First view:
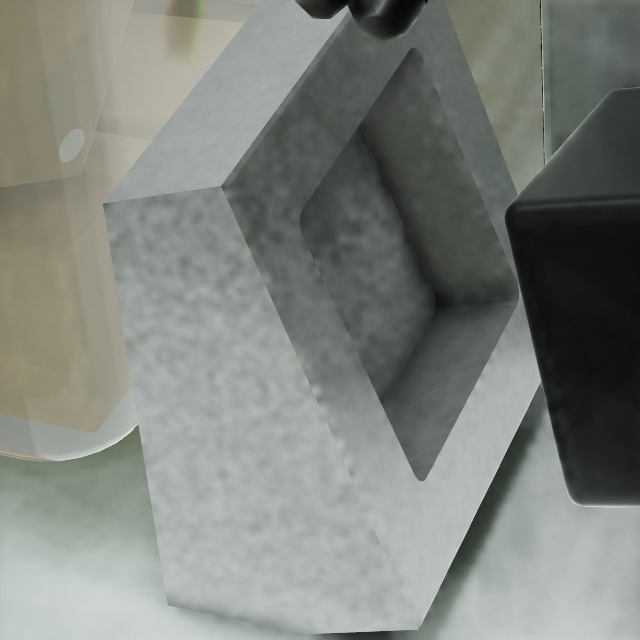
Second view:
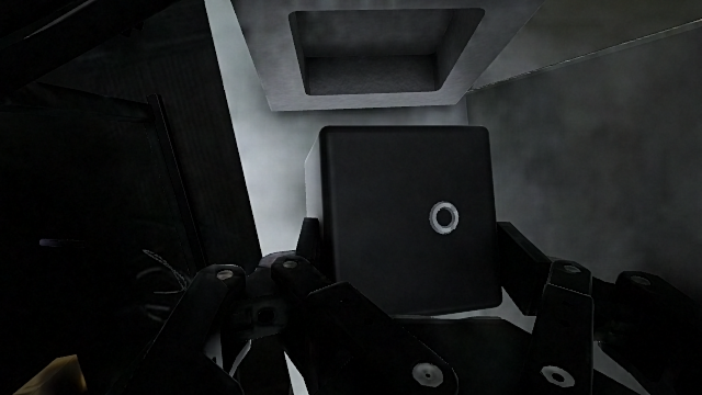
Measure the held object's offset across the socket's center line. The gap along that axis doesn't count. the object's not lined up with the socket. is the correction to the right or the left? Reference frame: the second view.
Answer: to the right
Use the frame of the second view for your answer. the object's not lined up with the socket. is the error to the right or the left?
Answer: to the left
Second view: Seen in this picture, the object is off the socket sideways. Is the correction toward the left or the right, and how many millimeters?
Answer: Toward the right, 1.0 mm
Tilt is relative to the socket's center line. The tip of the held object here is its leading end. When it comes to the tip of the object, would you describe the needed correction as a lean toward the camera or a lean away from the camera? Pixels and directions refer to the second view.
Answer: Away
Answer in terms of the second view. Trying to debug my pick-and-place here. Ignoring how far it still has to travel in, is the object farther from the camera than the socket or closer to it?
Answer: Farther
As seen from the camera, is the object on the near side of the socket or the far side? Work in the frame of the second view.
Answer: far
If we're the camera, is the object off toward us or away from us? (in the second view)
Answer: away from us
